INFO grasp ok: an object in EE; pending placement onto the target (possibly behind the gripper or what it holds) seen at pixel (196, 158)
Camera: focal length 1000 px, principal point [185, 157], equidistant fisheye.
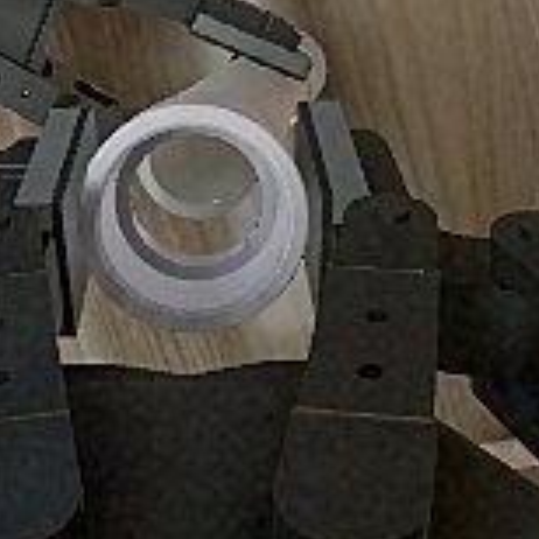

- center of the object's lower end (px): [199, 183]
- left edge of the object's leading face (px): [109, 181]
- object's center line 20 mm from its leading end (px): [196, 198]
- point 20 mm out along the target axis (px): [177, 176]
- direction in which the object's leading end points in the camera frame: [0.04, -0.10, 0.99]
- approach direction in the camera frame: [0.19, -0.18, 0.97]
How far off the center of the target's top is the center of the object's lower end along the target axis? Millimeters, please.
Hard to tell from nearly end-on: probably 20 to 42 mm. A look from the side would settle it.
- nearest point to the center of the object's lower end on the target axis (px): [172, 181]
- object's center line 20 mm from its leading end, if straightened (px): [178, 207]
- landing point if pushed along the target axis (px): [220, 159]
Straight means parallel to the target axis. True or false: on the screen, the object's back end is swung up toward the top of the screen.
True
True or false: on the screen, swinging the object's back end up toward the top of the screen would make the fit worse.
True
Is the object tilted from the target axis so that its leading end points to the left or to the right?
left
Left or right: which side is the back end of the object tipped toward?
Right
